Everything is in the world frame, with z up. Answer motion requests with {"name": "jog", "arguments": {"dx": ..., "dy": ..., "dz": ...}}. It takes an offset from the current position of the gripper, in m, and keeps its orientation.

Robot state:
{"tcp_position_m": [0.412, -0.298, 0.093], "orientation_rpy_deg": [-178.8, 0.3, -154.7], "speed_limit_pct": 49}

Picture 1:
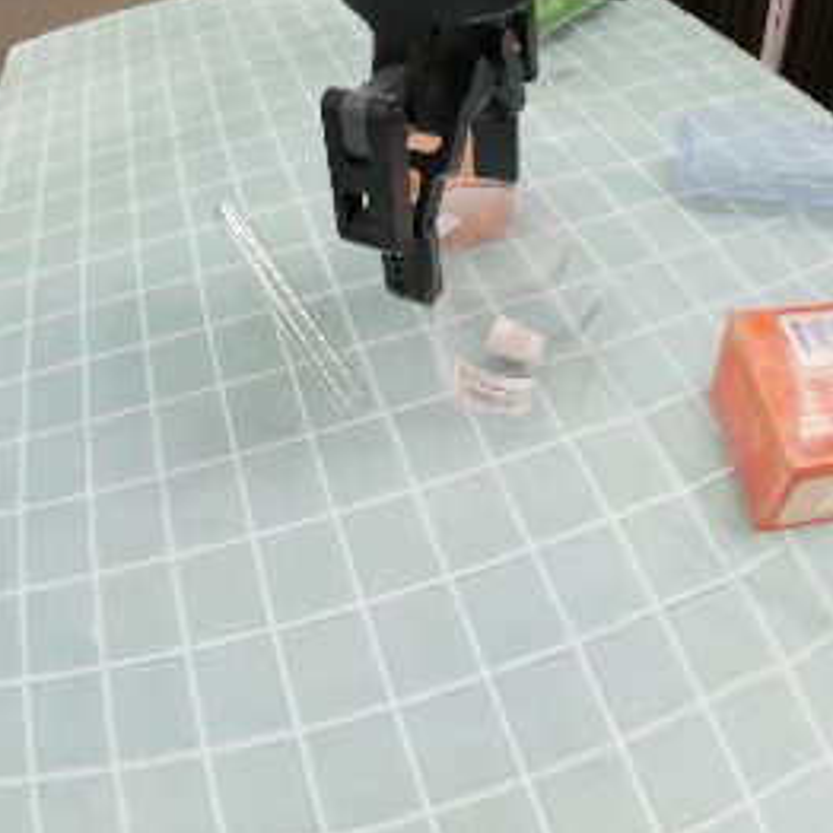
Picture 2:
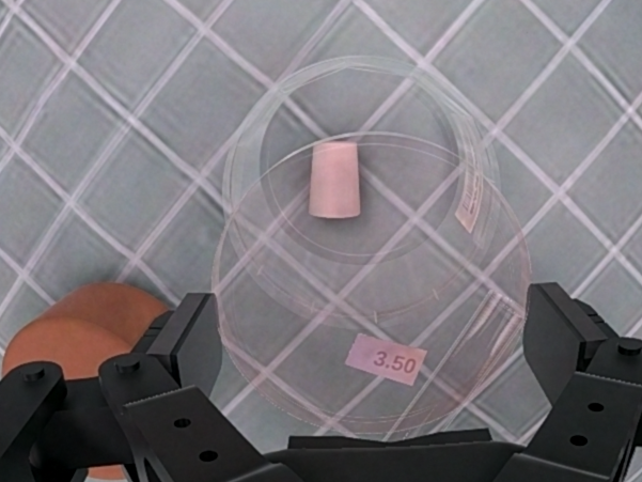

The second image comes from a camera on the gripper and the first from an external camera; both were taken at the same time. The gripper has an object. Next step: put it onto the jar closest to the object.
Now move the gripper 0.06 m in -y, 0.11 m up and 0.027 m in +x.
{"name": "jog", "arguments": {"dx": 0.027, "dy": -0.060, "dz": 0.110}}
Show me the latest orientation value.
[-178.8, 0.3, -154.7]
